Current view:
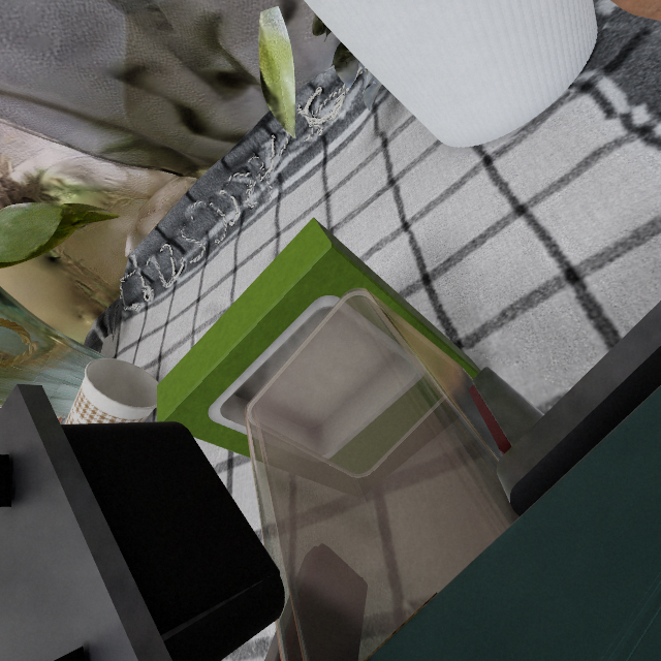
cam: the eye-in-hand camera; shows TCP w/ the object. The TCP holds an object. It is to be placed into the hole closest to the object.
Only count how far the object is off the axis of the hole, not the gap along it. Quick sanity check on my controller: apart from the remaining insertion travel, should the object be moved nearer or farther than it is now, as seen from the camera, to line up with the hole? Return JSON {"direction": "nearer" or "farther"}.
{"direction": "farther"}

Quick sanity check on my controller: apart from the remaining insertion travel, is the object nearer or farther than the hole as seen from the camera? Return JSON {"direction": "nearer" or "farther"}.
{"direction": "nearer"}

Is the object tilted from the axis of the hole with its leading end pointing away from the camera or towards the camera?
away

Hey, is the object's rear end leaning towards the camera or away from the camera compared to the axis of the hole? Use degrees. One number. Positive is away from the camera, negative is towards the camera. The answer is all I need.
-11.3

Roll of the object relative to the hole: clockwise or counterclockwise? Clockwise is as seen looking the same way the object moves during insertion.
counterclockwise

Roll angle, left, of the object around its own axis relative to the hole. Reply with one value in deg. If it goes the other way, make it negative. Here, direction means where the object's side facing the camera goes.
2.1

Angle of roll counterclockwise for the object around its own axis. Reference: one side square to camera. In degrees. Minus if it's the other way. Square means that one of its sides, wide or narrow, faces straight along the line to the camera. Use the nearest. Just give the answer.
24.6

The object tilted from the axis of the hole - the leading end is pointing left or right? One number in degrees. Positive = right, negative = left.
0.6

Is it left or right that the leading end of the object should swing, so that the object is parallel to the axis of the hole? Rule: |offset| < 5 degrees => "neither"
neither
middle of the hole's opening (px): (323, 391)
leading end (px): (358, 393)
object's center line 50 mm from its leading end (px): (417, 509)
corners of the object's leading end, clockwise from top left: (355, 279), (470, 373), (361, 482), (236, 415)
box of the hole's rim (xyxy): [213, 299, 421, 459]
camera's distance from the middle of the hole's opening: 17.2 cm
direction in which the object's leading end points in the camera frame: [-0.23, -0.44, 0.87]
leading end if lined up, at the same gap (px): (338, 425)
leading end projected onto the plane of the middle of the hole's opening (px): (342, 360)
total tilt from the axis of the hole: 11.3 degrees
